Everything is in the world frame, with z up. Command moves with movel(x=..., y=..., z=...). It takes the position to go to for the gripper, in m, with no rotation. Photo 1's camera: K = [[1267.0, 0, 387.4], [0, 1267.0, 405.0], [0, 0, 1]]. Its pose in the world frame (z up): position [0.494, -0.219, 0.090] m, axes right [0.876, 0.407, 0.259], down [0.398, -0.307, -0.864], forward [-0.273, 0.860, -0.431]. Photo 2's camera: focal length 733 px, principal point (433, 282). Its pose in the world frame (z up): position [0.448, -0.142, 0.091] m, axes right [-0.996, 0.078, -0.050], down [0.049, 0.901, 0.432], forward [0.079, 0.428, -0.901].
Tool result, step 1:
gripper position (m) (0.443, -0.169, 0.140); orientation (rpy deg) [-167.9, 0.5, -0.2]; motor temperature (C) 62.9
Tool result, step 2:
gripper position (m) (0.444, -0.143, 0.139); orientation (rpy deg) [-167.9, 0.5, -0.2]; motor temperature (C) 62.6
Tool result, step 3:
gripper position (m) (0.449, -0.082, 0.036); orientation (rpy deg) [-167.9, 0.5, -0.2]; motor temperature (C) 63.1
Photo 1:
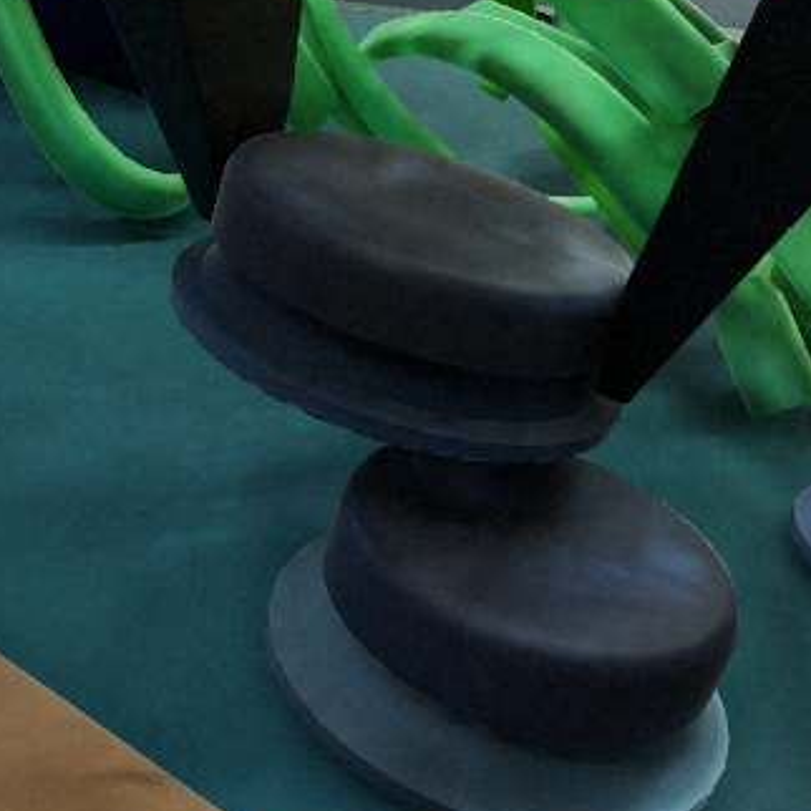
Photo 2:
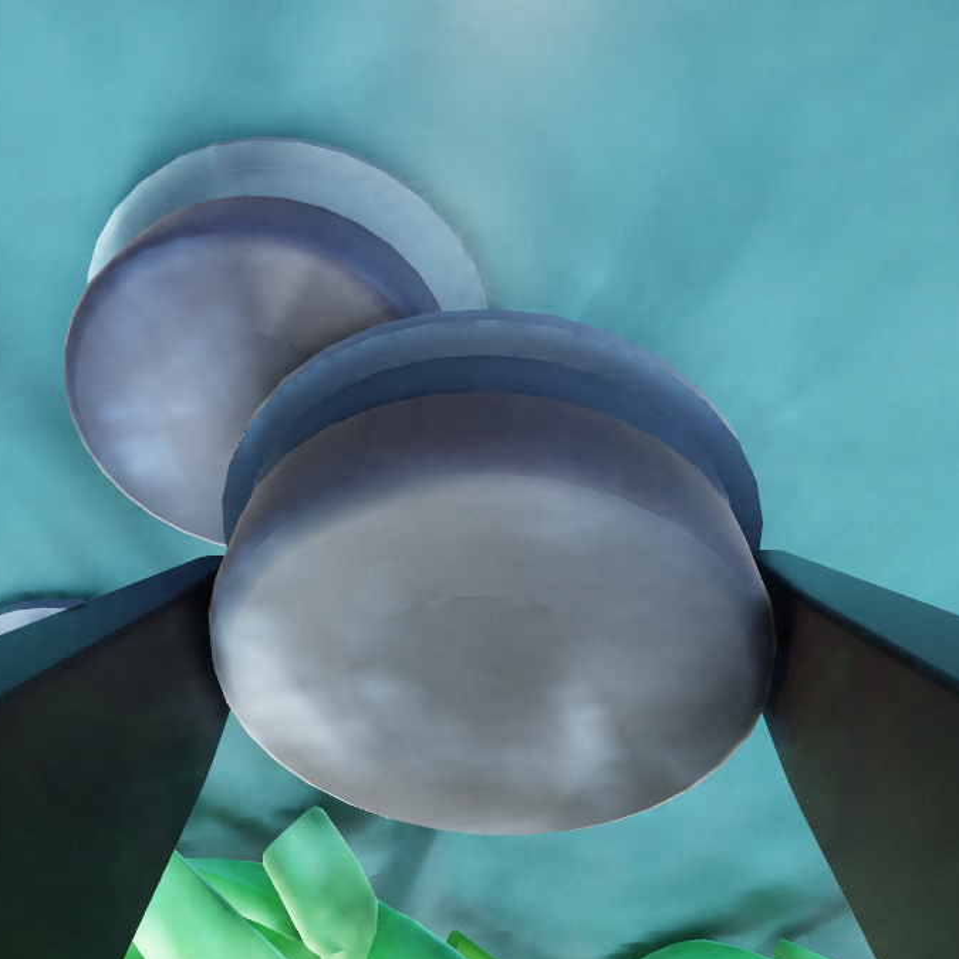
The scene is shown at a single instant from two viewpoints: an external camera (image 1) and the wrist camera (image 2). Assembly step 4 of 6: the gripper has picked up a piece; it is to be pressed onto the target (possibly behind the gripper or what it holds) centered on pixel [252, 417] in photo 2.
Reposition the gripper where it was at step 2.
movel(x=0.444, y=-0.143, z=0.139)
